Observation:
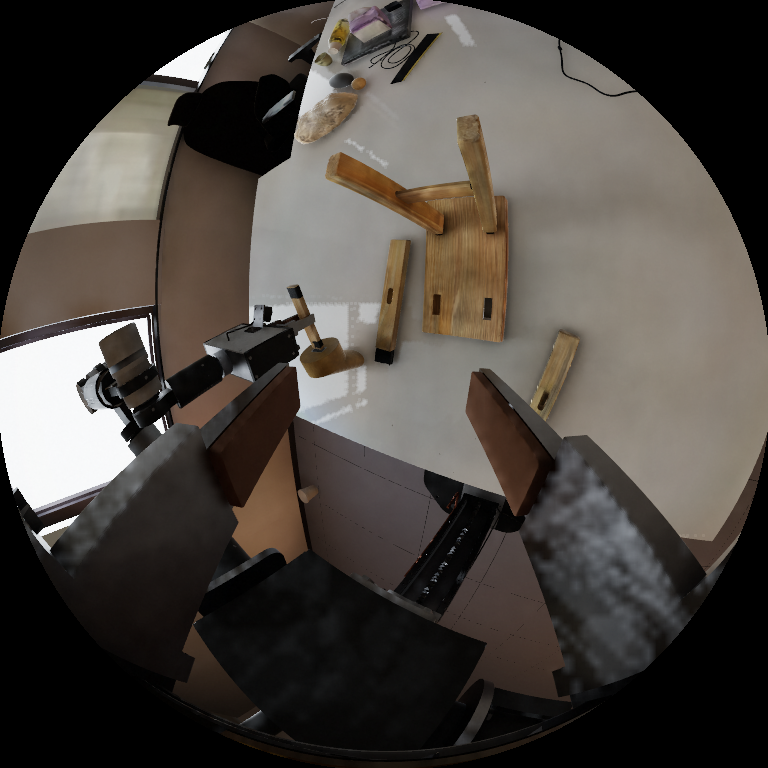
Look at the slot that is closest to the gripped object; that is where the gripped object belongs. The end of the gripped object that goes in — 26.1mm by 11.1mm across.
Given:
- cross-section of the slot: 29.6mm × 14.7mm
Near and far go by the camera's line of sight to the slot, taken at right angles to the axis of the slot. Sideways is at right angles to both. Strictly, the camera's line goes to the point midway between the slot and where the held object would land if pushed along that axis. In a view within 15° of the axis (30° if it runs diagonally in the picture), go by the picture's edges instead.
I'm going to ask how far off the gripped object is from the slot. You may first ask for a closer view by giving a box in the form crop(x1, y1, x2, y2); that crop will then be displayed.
crop(260, 280, 360, 380)
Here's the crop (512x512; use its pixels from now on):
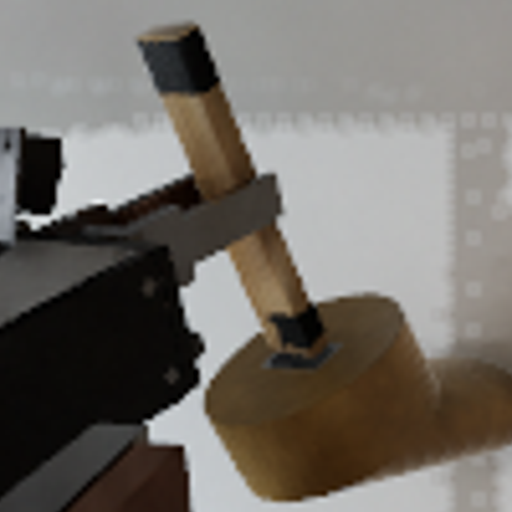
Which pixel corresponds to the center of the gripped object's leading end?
[299, 347]
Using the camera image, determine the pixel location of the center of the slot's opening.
[300, 356]
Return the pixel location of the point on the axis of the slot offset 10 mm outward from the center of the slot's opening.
[289, 334]
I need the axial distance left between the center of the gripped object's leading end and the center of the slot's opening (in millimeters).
3.1
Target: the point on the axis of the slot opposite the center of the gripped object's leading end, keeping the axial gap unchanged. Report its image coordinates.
[297, 349]
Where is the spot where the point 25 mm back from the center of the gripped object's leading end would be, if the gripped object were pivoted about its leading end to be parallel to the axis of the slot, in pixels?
[271, 293]
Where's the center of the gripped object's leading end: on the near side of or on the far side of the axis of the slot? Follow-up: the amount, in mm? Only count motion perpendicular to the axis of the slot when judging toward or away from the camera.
Hard to tell from this view: somewhere between 12.0 mm to the near side and 9.0 mm to the far side. I'd look again from closer, or from another side.
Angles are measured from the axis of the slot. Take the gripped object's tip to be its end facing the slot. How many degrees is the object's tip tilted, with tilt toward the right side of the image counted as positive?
-3°
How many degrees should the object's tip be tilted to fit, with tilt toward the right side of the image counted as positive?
3°
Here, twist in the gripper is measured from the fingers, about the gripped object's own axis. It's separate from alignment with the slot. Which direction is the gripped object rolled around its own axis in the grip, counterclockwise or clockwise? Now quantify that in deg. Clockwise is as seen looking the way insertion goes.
Unclear from this view: somewhere between 14° clockwise and 21° counterclockwise. I'd look again from closer, or from another side.
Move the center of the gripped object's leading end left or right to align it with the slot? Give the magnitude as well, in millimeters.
1.3 mm left
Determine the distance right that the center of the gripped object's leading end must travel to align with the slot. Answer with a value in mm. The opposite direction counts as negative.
-1.3
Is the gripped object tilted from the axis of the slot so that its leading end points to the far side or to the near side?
far side
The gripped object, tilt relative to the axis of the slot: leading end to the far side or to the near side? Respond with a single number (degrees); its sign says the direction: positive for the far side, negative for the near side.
8
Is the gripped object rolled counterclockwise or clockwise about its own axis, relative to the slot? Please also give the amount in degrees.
Unclear from this view: somewhere between 11° clockwise and 25° counterclockwise. A closer look or another angle would help.
